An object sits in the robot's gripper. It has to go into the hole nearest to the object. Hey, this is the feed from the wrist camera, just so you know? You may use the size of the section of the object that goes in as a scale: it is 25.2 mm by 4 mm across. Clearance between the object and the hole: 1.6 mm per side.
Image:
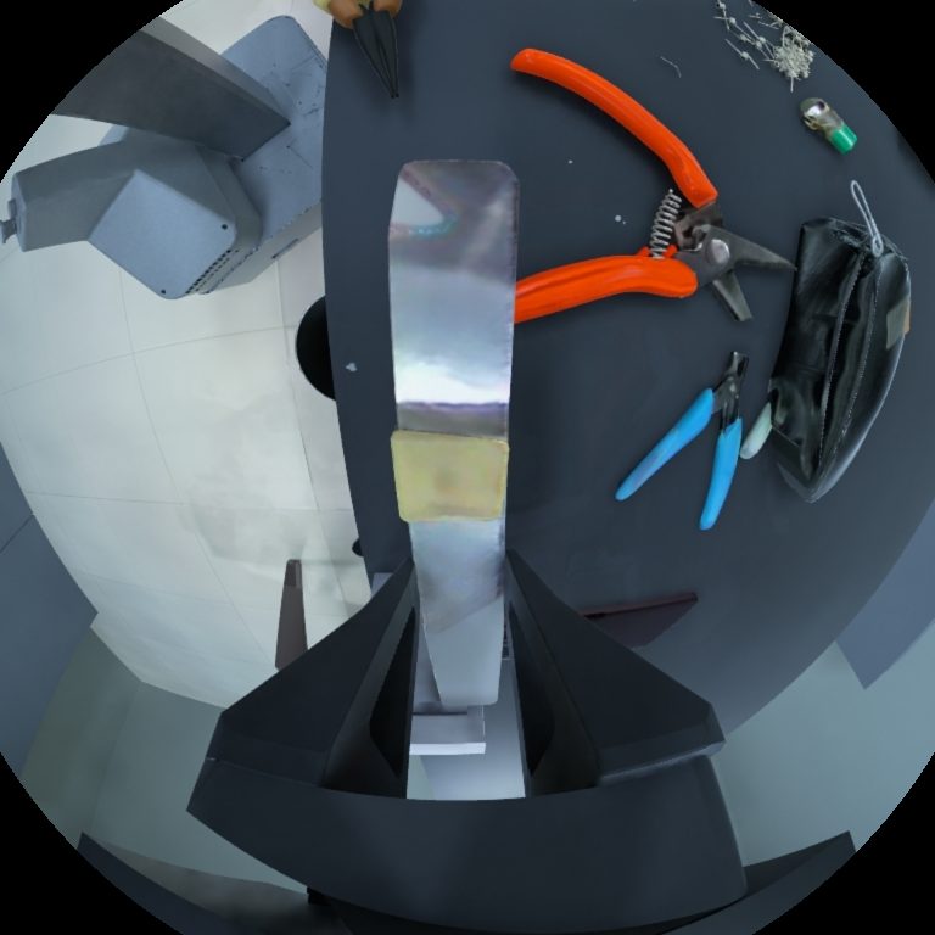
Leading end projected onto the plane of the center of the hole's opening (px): [468, 704]
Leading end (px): [468, 702]
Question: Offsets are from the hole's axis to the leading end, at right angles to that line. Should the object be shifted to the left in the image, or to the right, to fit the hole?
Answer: It should be shifted to the left.
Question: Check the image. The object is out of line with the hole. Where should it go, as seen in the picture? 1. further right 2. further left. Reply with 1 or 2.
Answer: 2
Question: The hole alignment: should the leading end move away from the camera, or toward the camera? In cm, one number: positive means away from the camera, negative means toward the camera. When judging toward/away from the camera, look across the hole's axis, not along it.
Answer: -0.05
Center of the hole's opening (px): [436, 708]
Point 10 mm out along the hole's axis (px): [434, 700]
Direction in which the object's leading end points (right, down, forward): [0.02, 0.89, 0.46]
